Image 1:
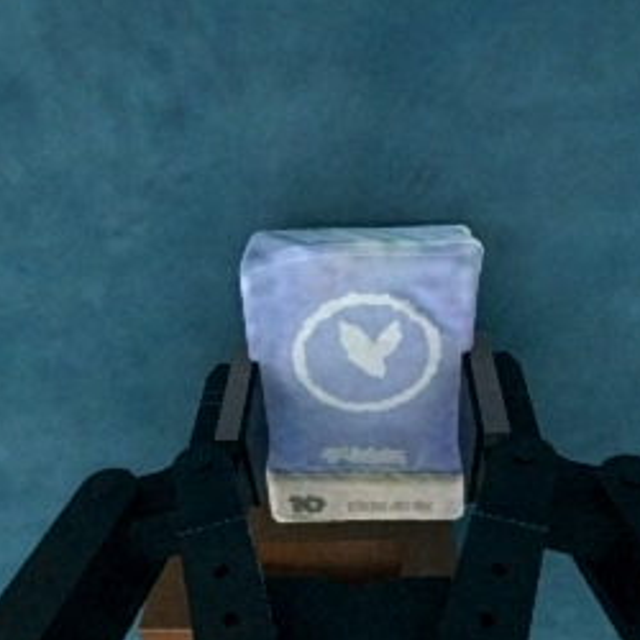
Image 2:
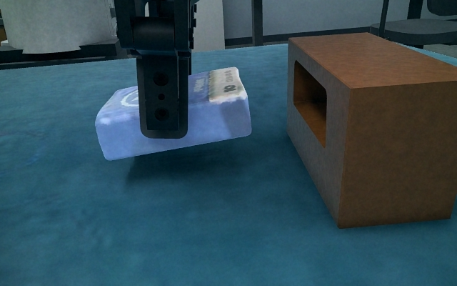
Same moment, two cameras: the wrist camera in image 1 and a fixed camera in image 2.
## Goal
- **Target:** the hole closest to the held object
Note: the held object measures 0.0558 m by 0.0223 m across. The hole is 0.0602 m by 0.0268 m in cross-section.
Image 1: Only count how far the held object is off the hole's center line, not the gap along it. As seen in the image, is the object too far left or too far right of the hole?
Too far right

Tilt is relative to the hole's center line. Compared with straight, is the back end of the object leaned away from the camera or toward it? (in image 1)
Away from the camera

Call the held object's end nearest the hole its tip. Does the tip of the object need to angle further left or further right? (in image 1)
Further right

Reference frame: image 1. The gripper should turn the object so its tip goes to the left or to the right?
So the tip goes to the right.
